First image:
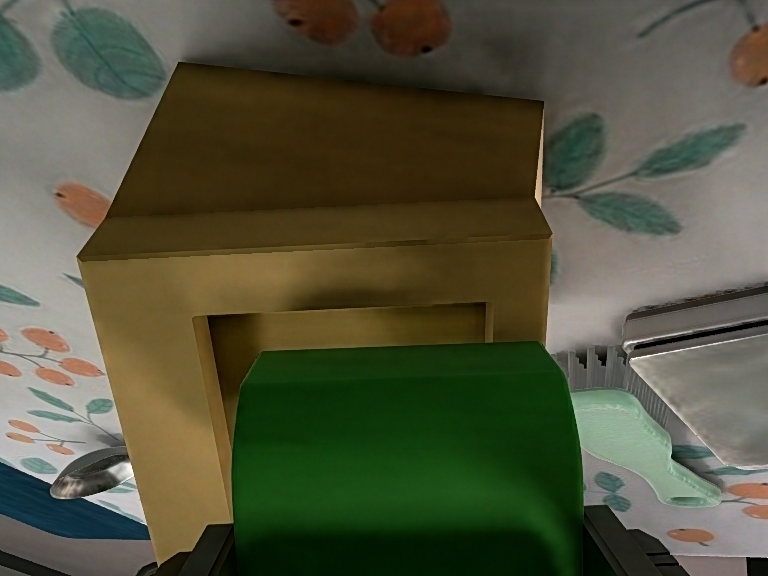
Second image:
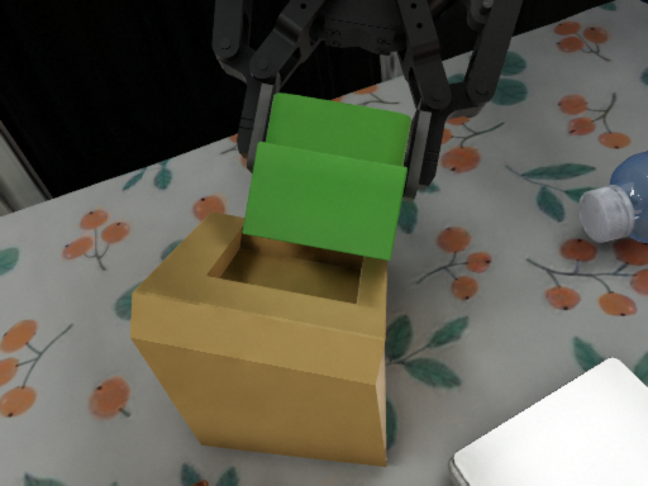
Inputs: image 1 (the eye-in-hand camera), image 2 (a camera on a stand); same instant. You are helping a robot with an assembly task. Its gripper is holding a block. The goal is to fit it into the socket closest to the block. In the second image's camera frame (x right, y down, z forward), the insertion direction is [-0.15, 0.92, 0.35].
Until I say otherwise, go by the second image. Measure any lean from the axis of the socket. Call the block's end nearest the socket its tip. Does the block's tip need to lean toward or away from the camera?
It needs to lean away from the camera.
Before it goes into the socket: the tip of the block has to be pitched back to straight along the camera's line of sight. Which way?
Away from the lens
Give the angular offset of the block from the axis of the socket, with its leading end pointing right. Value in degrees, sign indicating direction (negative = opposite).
-1
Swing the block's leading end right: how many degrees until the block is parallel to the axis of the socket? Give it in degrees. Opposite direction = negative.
1
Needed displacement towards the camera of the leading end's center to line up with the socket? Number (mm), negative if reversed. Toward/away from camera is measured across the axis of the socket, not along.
-5.8
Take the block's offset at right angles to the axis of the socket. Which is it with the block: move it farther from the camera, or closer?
Move it farther from the camera, 5.8 mm.
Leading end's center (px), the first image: [404, 479]
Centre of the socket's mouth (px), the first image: [352, 429]
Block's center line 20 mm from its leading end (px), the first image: [407, 521]
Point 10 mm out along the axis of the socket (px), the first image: [351, 457]
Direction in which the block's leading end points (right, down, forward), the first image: [0.00, -0.18, 0.98]
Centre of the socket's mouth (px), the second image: [293, 261]
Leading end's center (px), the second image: [320, 244]
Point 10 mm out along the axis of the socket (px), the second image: [296, 241]
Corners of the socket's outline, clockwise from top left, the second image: [242, 226], [365, 249], [358, 304], [205, 275]
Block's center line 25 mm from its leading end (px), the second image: [330, 191]
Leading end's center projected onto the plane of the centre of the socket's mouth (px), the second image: [316, 269]
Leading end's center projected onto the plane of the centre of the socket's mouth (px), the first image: [402, 442]
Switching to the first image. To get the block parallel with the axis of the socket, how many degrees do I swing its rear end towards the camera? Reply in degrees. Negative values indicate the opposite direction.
-18
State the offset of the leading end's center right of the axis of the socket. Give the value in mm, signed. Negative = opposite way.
12.0
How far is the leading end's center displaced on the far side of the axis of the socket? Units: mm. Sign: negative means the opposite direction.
4.4
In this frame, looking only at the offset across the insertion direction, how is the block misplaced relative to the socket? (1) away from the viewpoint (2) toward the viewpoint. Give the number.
1
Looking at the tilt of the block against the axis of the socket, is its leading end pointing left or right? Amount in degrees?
1° right
